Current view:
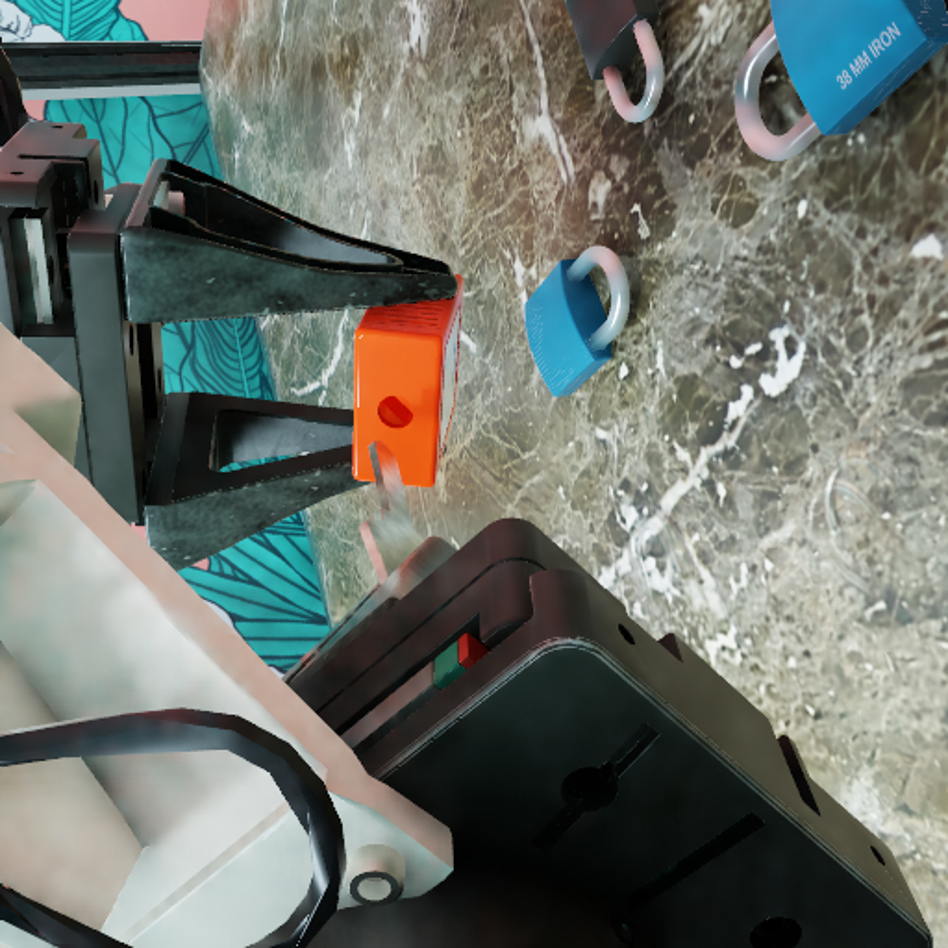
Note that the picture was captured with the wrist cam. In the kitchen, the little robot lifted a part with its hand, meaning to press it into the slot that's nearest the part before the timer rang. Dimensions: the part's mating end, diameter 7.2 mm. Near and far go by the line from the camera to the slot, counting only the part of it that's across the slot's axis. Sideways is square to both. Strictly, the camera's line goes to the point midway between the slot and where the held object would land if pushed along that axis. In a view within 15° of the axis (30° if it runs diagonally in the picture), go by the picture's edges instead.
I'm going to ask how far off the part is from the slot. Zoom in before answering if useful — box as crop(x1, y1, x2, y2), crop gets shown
crop(270, 300, 480, 510)
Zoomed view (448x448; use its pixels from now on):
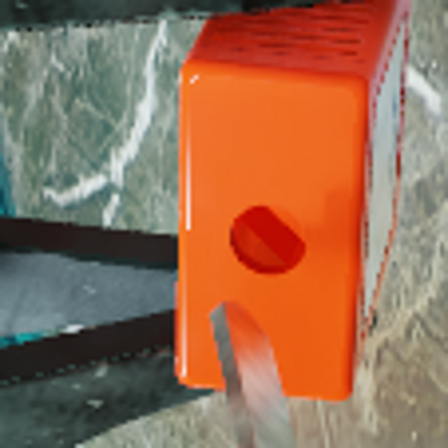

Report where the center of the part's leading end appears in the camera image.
(236, 312)

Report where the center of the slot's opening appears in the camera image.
(268, 240)

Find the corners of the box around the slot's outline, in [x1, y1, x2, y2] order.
[229, 204, 306, 275]

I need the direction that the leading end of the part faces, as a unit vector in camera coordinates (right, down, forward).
[-0.19, -0.57, 0.80]

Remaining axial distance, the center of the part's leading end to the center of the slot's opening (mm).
11.5 mm

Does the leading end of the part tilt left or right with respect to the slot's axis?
Left

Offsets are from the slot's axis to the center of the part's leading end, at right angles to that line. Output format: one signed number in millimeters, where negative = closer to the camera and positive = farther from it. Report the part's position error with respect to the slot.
3.4

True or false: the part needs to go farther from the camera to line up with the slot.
False
